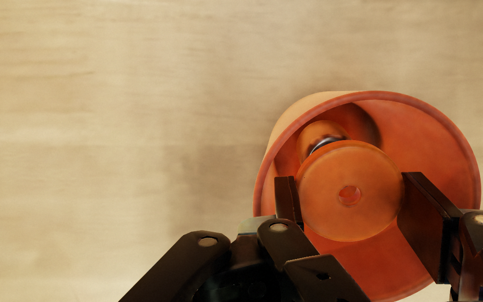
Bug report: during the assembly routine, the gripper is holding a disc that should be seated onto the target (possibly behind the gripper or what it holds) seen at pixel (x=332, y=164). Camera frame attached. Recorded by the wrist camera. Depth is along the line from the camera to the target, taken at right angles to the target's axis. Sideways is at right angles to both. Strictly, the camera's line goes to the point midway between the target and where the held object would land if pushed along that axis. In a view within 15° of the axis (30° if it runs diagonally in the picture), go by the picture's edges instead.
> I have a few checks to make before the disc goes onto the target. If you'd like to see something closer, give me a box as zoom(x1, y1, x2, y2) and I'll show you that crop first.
zoom(250, 90, 430, 270)
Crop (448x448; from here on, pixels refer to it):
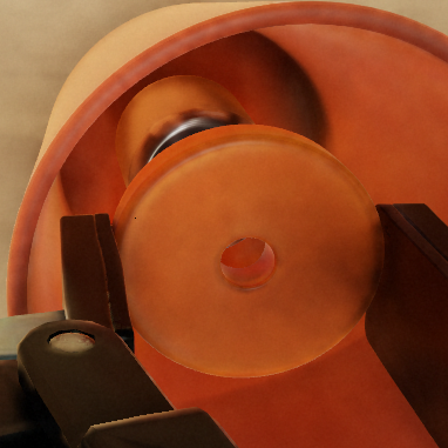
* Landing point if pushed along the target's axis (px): (192, 165)
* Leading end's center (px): (237, 242)
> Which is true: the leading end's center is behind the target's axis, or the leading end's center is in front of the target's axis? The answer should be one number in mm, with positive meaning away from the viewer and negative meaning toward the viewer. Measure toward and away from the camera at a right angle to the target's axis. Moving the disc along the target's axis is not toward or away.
-4.4
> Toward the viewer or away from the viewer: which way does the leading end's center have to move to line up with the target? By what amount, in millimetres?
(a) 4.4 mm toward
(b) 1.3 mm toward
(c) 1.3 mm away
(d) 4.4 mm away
d
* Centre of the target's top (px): (204, 185)
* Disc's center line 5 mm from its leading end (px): (245, 256)
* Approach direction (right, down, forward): [0.02, -0.25, 0.97]
